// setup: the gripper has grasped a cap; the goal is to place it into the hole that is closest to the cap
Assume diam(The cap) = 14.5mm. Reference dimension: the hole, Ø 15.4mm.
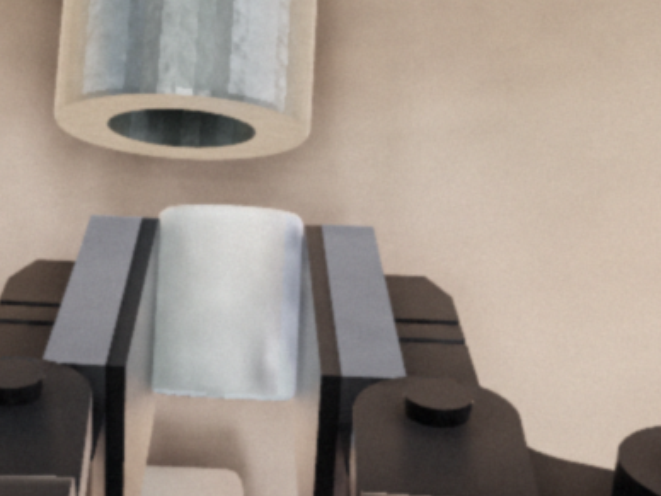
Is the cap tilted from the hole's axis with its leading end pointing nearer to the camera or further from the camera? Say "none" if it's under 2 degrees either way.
Nearer
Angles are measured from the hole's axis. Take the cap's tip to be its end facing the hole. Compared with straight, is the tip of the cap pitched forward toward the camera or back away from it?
The tip is pitched forward toward the camera.
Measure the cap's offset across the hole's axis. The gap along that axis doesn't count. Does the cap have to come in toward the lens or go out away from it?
out
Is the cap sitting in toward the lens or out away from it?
in
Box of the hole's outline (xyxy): [106, 108, 256, 147]
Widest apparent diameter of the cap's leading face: 145 px
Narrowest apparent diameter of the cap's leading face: 14 px
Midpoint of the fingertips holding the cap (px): (227, 339)
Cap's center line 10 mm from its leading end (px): (226, 310)
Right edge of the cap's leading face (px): (303, 215)
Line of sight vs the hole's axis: 75 degrees
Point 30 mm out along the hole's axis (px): (162, 418)
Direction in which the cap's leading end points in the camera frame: [0.05, -0.99, 0.09]
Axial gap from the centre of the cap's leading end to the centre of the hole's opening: 9.1 mm
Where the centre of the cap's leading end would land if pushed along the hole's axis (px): (236, 124)
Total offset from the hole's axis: 6.4 mm
